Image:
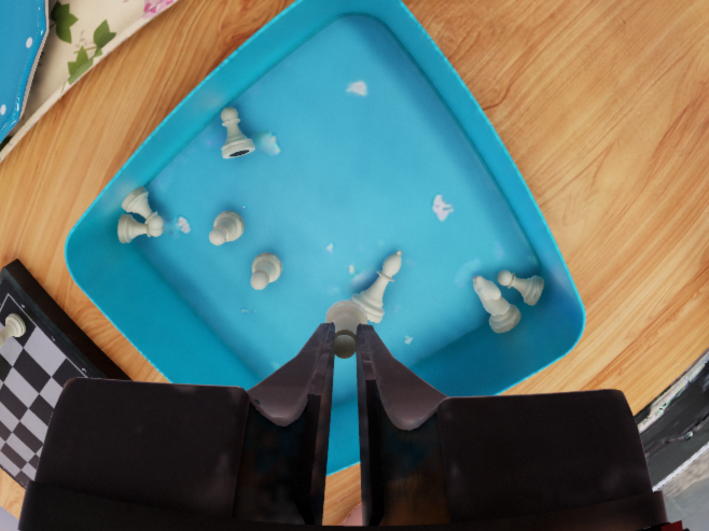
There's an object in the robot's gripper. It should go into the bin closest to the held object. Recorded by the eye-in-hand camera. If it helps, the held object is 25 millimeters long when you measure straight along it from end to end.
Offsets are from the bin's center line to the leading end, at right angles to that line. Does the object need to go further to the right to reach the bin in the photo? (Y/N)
N

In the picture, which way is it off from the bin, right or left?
right

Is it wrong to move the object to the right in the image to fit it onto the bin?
Yes

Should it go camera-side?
Yes.

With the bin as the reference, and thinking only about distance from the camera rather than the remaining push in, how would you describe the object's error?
Further from the camera than the target
